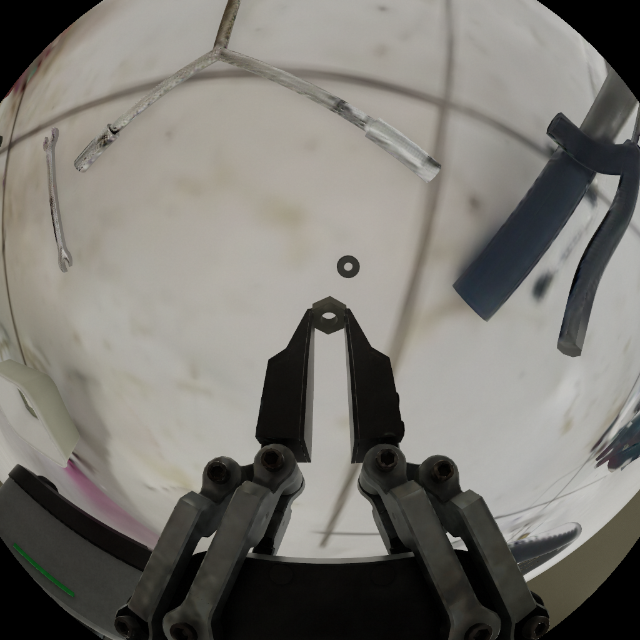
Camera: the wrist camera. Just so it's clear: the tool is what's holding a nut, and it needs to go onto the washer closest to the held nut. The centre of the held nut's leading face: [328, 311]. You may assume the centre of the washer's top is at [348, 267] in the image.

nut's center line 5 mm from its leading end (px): [329, 318]
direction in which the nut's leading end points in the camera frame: [0.02, -0.57, 0.82]
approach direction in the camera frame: [0.02, -0.35, 0.94]
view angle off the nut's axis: 32.9°
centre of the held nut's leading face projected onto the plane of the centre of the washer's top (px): [328, 288]
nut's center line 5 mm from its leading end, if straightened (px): [328, 315]
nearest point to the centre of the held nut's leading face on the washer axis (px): [356, 282]
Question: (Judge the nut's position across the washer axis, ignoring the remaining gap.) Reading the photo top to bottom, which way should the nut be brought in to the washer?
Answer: Toward the top
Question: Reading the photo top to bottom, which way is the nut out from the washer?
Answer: Toward the bottom
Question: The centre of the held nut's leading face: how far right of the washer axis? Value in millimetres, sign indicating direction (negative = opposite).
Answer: -11.1
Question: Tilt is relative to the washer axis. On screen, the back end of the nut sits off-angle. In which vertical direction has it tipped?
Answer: Down
